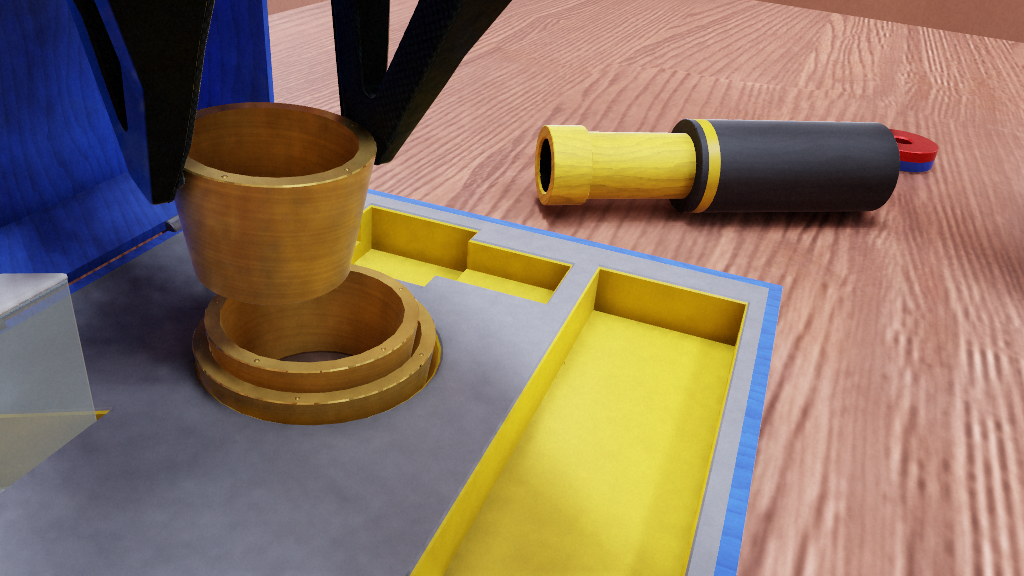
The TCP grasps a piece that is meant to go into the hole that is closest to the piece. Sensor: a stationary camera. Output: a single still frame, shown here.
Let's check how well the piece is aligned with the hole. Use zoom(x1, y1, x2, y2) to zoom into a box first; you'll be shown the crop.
zoom(80, 30, 500, 450)
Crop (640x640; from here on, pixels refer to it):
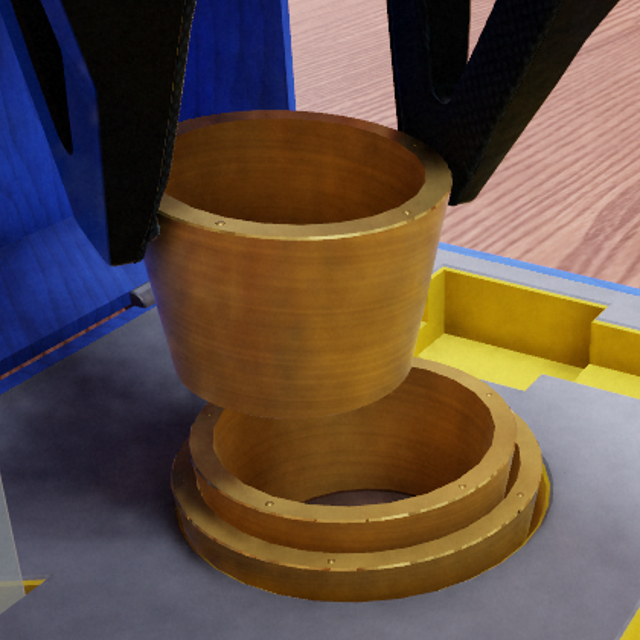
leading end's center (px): [295, 356]
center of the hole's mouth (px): [357, 427]
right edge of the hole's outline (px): [493, 419]
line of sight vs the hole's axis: 58°
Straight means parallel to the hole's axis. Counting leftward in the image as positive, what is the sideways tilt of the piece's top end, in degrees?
-2°
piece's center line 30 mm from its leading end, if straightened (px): [283, 163]
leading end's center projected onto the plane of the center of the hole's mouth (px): [301, 442]
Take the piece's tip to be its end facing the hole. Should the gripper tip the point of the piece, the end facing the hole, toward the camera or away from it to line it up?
Toward the camera
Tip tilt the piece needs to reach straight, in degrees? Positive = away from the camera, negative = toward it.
-3°
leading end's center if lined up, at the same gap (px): [353, 343]
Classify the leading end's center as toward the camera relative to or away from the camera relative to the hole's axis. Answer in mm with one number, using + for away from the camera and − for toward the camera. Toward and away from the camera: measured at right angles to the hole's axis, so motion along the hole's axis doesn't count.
-3.7
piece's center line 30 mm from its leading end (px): [291, 168]
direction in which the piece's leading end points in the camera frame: [-0.13, 0.84, 0.53]
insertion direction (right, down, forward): [-0.08, 0.87, 0.49]
